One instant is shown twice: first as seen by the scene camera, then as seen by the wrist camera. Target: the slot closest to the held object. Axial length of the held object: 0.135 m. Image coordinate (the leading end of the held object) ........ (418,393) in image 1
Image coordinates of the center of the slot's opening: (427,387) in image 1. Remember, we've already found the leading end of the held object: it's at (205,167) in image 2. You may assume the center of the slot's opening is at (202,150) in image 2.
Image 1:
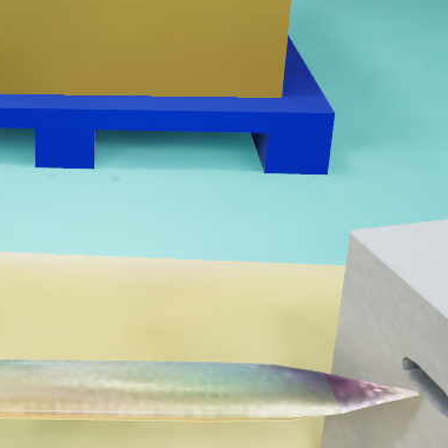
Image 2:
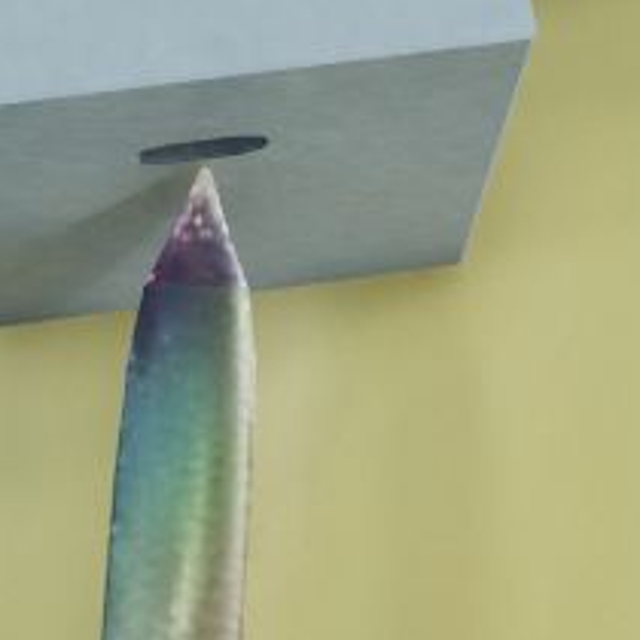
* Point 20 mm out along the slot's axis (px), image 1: (320,401)
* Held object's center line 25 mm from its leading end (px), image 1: (272,391)
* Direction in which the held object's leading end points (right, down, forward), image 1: [1.00, 0.00, -0.06]
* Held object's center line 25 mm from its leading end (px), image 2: (190,371)
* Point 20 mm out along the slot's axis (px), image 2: (229,311)
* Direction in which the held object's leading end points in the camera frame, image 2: [0.05, -0.97, 0.24]
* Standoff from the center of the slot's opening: 1.7 mm
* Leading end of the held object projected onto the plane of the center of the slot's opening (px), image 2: (203,154)
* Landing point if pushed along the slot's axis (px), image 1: (427,392)
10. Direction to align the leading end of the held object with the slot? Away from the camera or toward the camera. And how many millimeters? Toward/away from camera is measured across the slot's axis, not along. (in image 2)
1.0 mm toward
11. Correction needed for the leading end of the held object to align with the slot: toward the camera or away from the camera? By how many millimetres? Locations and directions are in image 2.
1.0 mm toward
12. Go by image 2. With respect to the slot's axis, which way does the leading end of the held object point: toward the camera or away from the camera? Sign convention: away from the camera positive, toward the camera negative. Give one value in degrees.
1
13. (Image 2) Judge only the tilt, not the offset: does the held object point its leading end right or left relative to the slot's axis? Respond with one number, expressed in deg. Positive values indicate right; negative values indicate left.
13
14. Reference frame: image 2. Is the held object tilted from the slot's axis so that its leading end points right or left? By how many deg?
13 deg right
